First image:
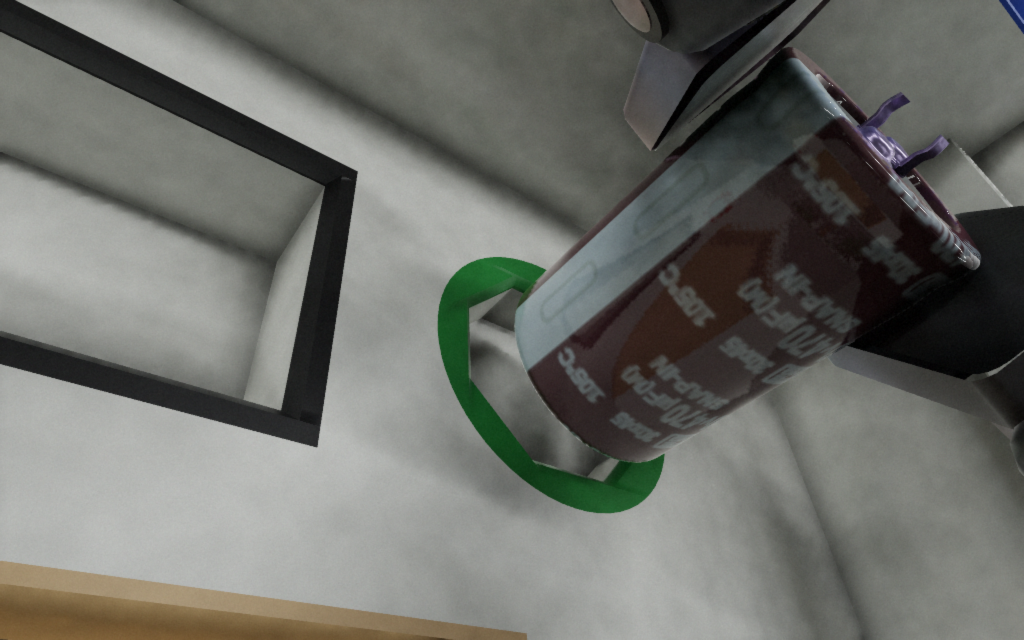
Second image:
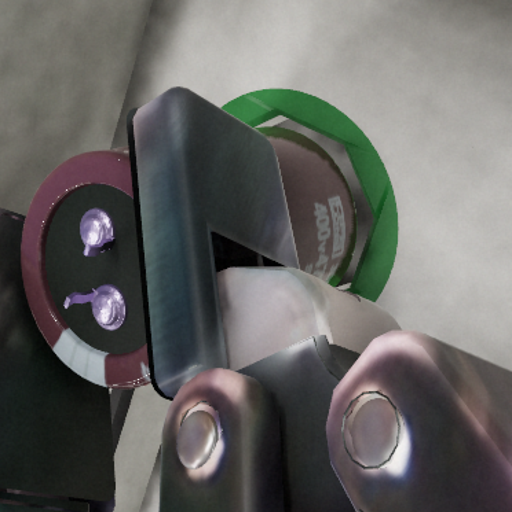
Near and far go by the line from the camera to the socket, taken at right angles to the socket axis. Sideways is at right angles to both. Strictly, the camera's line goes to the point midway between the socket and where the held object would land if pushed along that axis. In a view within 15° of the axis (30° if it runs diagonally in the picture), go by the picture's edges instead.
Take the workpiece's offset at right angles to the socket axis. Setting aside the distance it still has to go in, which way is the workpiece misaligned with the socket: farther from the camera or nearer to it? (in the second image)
Nearer
